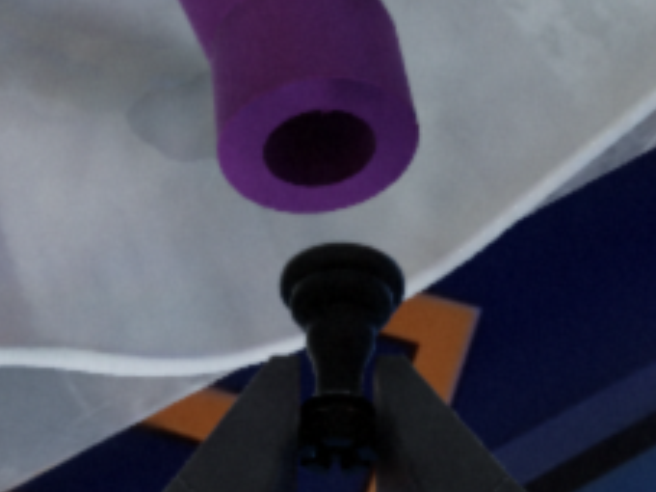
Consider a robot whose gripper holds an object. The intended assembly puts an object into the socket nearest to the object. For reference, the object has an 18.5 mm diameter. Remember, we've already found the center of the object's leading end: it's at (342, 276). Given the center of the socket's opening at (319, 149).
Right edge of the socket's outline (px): (376, 140)
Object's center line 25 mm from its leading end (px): (337, 434)
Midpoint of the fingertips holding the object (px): (345, 373)
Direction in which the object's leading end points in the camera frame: [0.00, -0.68, 0.73]
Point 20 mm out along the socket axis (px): (334, 243)
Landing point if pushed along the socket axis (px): (318, 120)
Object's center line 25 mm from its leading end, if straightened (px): (366, 430)
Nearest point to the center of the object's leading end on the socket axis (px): (343, 304)

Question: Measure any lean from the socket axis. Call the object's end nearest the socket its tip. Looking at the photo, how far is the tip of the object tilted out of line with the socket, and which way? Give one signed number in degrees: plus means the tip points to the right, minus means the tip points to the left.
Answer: 9°

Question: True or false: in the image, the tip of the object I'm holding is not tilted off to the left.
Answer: True

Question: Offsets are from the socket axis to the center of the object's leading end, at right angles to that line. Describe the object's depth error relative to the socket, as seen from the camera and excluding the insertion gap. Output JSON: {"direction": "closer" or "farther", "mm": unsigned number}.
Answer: {"direction": "closer", "mm": 7.1}
